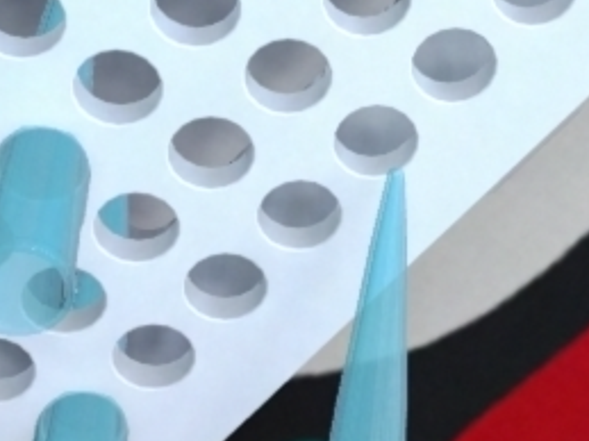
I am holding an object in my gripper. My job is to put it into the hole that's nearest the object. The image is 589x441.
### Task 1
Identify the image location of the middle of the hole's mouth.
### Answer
(375, 142)
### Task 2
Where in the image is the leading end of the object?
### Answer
(396, 173)
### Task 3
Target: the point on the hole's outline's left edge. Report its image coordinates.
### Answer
(334, 146)
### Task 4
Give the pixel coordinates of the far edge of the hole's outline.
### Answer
(378, 177)
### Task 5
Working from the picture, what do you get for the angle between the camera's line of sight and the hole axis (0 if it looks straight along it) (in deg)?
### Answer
31.5°
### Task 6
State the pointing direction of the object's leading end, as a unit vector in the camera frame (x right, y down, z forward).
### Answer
[0.00, -0.65, 0.76]
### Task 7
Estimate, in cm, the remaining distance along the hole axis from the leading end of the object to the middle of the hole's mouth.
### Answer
0.71 cm
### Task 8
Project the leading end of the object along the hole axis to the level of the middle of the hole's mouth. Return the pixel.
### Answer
(391, 131)
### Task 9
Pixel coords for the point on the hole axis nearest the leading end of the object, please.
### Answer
(379, 184)
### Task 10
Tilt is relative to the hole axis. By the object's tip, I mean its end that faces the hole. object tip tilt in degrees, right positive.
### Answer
8.6
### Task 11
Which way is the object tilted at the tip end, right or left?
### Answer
Right
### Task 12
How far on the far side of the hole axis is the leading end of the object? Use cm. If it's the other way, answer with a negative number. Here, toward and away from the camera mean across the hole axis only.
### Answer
-0.09
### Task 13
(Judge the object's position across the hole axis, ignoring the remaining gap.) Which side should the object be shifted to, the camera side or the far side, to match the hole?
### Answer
The far side, 0.9 mm.
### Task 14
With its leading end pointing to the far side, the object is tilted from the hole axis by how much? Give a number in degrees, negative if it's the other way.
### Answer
-12.2
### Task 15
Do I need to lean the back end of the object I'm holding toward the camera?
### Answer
Yes.
